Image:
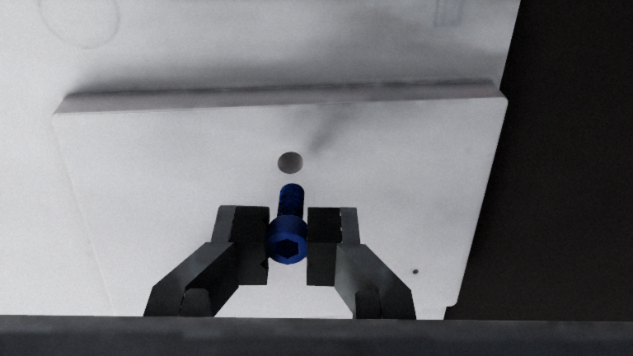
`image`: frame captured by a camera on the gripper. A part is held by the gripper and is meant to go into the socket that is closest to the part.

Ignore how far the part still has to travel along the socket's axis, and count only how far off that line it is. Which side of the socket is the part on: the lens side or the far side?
the far side
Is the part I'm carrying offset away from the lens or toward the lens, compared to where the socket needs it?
It's offset away from the lens.
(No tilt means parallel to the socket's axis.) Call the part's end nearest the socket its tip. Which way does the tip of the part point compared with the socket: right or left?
Right
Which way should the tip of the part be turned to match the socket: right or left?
Left
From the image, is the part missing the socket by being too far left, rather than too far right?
Yes
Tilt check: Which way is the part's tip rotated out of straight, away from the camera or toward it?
The tip is rotated 2° away from the camera.
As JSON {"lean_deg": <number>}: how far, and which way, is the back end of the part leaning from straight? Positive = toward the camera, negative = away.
{"lean_deg": 2}
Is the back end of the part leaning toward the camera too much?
Yes
